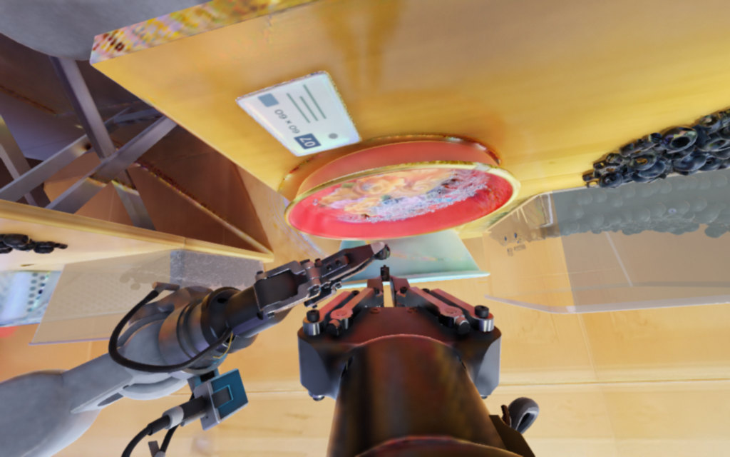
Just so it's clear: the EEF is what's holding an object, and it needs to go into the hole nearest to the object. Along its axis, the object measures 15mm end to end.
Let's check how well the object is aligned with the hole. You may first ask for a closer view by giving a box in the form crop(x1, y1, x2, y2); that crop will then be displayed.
crop(340, 220, 440, 320)
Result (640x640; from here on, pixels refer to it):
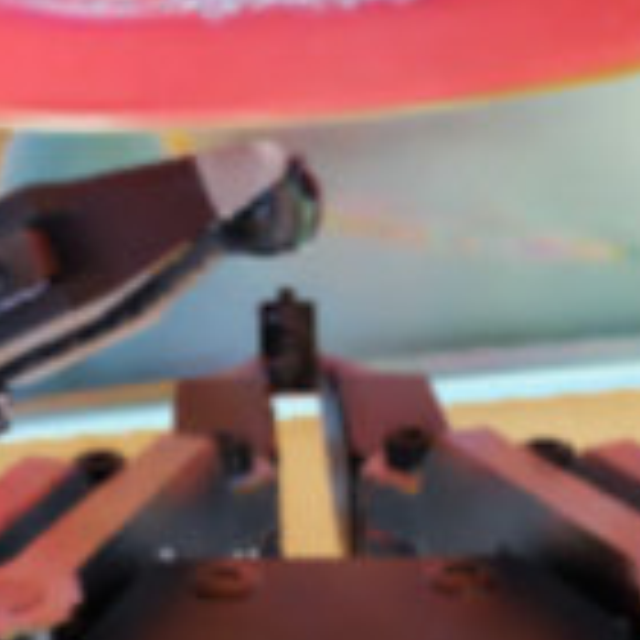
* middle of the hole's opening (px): x=267, y=252
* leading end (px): x=285, y=289
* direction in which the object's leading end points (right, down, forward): [-0.03, -0.96, 0.28]

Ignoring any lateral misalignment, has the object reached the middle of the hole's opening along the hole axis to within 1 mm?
no
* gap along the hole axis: 6.2 mm
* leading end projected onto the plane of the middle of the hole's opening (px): x=281, y=246

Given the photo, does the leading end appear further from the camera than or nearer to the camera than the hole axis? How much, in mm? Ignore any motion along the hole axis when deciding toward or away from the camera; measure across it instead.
Can't tell exactly from this view: somewhere between 16.0 mm nearer and 11.0 mm further. A closer look or another angle would help.

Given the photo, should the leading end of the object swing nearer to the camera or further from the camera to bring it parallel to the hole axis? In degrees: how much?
nearer, 3°
